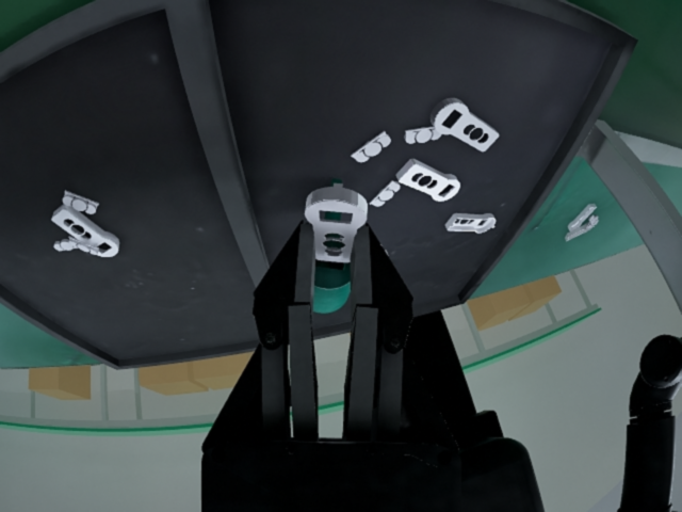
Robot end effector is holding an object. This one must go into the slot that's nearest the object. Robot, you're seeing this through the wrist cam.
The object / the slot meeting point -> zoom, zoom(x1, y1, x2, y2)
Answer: zoom(230, 120, 410, 300)
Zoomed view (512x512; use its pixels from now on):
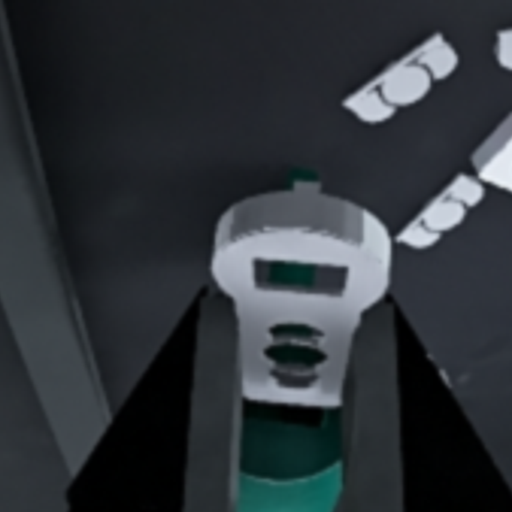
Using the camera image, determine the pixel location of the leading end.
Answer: (294, 384)
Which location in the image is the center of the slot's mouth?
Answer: (277, 402)
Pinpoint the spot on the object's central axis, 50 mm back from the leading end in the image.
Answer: (302, 238)
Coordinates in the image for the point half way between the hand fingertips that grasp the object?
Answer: (294, 354)
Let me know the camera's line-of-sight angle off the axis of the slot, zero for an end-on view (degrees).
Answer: 32°
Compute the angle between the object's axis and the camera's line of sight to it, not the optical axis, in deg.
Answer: 23°
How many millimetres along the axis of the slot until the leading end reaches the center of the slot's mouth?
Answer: 4.0 mm
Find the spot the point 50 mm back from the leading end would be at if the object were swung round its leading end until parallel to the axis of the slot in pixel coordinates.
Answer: (335, 194)
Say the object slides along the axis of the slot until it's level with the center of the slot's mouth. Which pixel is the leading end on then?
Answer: (291, 395)
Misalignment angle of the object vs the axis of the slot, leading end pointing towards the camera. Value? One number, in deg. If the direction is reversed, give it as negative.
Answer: -10
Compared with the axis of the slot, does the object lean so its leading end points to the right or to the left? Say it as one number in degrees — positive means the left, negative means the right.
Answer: -4
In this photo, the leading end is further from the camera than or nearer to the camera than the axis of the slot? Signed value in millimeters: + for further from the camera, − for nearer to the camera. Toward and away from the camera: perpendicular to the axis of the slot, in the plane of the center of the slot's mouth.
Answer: 2.0
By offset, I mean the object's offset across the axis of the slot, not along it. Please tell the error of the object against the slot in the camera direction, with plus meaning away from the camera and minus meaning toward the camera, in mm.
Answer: +2.0 mm
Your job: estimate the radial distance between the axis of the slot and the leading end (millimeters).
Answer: 3.1 mm
